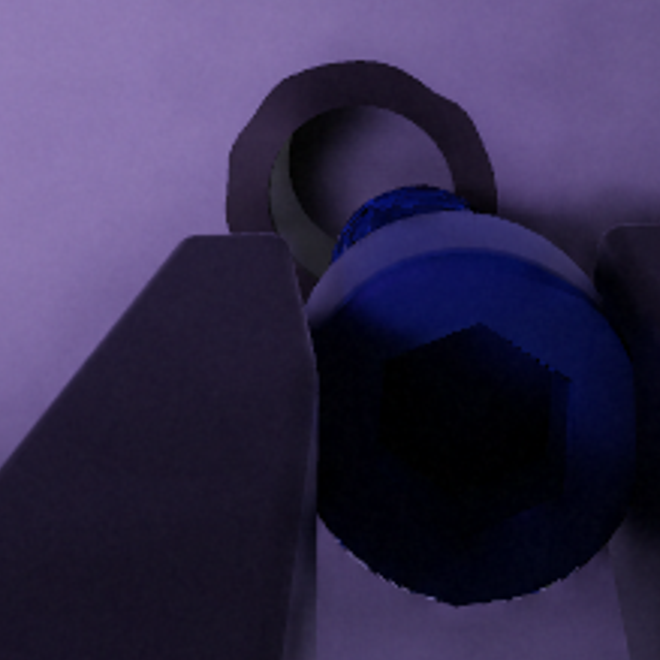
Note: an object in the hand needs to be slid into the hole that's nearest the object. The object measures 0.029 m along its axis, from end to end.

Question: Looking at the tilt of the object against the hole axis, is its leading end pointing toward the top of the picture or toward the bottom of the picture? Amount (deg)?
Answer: down, 1 deg
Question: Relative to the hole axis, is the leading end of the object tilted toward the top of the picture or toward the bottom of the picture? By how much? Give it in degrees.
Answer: down, 1 deg
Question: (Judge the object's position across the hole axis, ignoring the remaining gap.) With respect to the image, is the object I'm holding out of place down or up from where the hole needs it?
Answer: down
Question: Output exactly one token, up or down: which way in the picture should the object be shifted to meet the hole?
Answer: up
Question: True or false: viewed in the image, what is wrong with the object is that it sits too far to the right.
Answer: True
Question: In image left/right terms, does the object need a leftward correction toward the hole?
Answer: Yes
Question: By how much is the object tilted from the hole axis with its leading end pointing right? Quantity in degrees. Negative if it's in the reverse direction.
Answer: -6
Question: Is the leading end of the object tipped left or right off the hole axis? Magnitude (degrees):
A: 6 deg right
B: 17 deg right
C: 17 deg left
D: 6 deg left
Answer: D
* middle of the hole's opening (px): x=360, y=199
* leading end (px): x=418, y=272
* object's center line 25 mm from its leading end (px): x=454, y=406
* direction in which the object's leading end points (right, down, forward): [0.05, 0.03, 1.00]
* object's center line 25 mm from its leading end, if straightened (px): x=380, y=415
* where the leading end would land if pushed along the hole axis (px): x=419, y=269
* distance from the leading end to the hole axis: 4.2 mm
